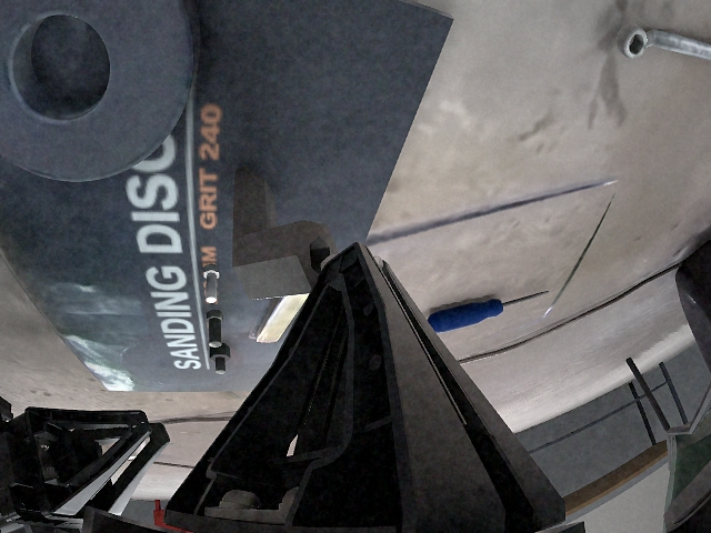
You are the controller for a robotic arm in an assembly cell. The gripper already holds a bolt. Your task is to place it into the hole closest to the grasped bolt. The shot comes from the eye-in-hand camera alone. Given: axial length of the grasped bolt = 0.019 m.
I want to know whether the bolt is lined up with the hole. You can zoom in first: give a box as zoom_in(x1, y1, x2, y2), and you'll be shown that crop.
zoom_in(250, 220, 370, 340)
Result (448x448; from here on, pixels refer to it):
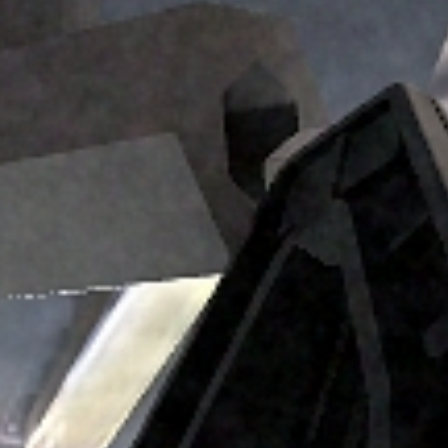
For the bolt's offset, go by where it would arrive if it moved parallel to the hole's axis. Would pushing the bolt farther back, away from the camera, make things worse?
No
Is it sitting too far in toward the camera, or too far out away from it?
Too far in toward the camera
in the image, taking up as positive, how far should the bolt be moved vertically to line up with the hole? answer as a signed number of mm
+4.9 mm
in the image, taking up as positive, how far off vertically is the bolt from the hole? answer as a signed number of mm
-4.9 mm
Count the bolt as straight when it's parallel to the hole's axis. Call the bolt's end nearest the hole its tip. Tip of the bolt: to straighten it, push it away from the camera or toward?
Toward
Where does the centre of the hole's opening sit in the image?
(264, 137)
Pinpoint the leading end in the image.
(298, 190)
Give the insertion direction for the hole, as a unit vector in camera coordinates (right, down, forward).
[-0.88, 0.13, 0.46]
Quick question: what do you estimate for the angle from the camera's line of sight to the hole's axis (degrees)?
58
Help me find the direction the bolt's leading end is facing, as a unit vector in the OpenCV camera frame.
[-0.74, 0.10, 0.67]
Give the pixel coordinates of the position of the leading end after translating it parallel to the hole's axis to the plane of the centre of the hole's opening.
(259, 196)
